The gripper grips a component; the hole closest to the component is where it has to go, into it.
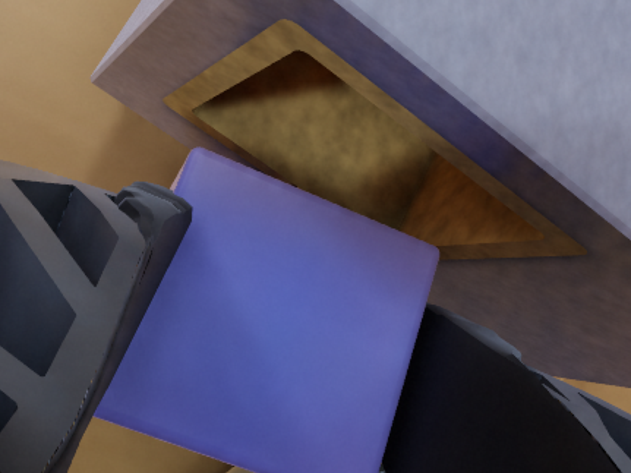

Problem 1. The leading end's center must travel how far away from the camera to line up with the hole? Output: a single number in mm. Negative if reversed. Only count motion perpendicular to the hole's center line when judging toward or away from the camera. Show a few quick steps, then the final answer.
Leading end at [288, 223], hole at [353, 169]
Gap along the axis ≈ 4.9 mm
Pushed straight in, it lands at [306, 189]
Its miss has a component of 39.4 px farther from the camera
Scale that way ≈ 2.88 px/mm
Offset = 39.4 / 2.88 = 13.7 mm
Answer: -13.7

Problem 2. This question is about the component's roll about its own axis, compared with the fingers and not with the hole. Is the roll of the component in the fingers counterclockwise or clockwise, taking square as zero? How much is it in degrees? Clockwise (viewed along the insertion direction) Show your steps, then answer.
Across its leading end, its midline runs from [175, 176] to [395, 267]
Square in the fingers, that would run from [175, 177] to [396, 266]
So it's rolled about 1° clockwise
Answer: Clockwise, 1 deg

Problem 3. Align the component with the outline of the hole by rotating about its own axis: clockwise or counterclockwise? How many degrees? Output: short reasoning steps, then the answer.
Across its leading end, its midline runs from [175, 176] to [395, 267]
Matched to the hole, that would run from [181, 170] to [383, 270]
So it's rolled about 12° counterclockwise
Answer: Clockwise, 12 deg

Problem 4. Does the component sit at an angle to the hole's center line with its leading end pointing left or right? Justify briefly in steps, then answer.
Leading end at [288, 223]
20 mm back along its center line: [233, 380]
If it were straight, that would be at [209, 370]
The difference has a component of 25.7 px right
At about 8.68 px/mm, that's 25.7 / 8.68 = 3.0 mm
Its back end leans asin(3.0 / 20) = 9° that way, so its leading end points left
Answer: Left

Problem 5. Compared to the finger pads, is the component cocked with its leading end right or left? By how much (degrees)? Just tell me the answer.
0 deg
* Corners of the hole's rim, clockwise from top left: [189, 111], [300, 47], [549, 239], [387, 249]
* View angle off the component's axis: 73 deg
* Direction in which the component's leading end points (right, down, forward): [0.31, -0.89, 0.32]
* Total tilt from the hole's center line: 9 deg
